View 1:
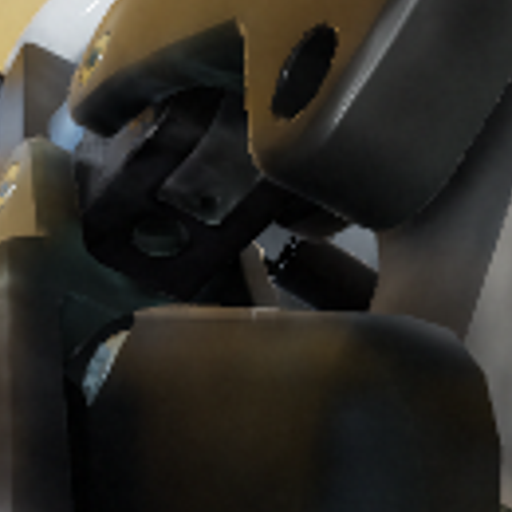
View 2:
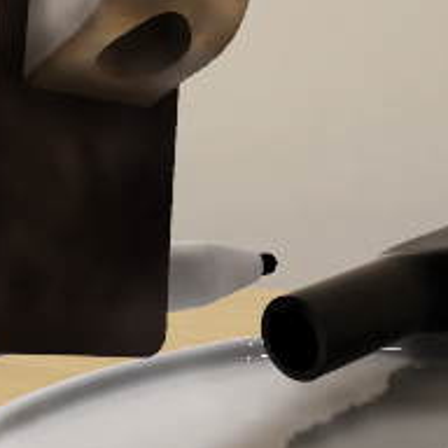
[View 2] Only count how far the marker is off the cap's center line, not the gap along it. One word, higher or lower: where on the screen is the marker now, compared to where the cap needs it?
higher
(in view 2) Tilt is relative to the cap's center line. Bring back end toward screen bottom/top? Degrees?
Toward screen bottom, 8°
